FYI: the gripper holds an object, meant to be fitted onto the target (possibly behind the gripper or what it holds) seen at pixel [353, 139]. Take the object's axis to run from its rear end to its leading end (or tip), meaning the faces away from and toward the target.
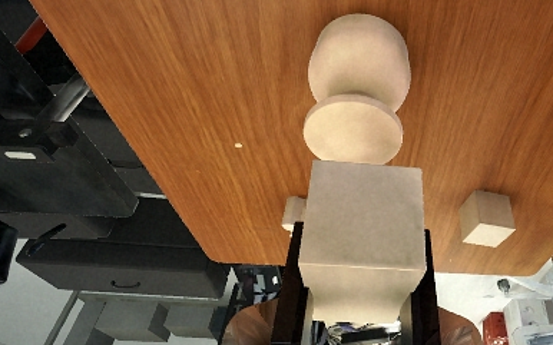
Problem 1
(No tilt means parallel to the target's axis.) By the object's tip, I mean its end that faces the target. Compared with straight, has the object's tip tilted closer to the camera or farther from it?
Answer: Closer to the camera.

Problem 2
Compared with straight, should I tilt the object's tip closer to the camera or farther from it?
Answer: Farther from the camera.

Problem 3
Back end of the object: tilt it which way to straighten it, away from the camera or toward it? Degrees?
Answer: Toward the camera, 5°

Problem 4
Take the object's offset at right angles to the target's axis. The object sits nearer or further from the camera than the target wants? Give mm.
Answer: Nearer, 6.2 mm.

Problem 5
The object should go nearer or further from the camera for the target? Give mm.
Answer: Further, 6.2 mm.

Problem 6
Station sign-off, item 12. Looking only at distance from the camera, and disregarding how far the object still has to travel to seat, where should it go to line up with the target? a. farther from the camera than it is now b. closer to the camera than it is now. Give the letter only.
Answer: a

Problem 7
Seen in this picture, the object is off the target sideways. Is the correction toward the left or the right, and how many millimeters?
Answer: Toward the left, 5.8 mm
